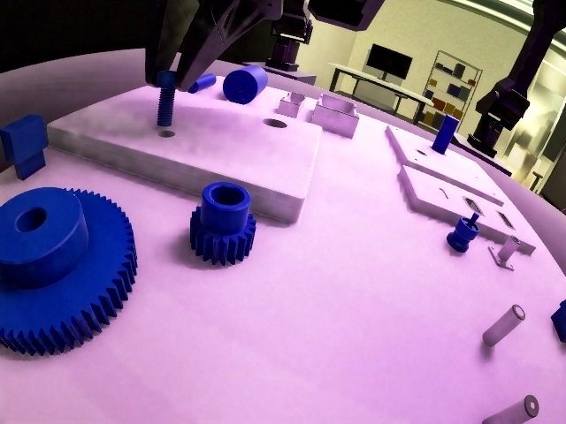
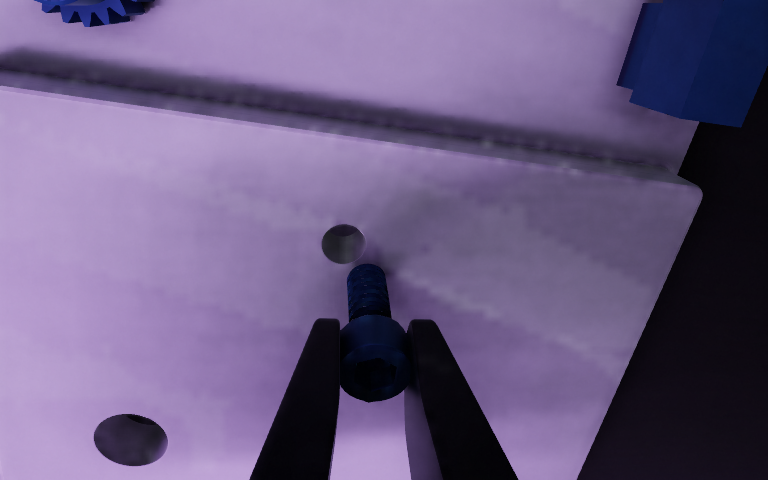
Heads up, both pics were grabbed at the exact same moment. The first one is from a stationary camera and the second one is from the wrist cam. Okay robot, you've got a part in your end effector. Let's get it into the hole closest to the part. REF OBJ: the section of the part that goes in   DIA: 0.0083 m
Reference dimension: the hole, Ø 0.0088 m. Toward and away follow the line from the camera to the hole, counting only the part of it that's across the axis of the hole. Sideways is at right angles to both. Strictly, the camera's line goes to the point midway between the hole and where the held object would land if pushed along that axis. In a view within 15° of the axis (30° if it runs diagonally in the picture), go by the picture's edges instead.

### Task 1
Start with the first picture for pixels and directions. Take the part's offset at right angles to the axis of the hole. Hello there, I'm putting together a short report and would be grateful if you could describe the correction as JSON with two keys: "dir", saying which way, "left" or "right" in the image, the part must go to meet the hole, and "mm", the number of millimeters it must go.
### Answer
{"dir": "right", "mm": 1.3}

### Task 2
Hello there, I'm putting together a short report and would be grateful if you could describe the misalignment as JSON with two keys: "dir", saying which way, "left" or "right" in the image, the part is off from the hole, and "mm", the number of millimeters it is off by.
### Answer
{"dir": "left", "mm": 1.3}

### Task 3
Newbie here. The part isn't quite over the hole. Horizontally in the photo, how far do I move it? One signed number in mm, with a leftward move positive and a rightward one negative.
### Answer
-1.3 mm

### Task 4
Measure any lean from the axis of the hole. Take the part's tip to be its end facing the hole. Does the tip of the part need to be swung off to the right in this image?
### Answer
Yes.

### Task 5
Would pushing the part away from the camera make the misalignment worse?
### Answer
Yes

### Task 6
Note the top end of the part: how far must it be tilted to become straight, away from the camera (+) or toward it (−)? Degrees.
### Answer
-3.7°

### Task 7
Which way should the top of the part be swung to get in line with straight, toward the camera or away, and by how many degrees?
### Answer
Toward the camera, 3.7°
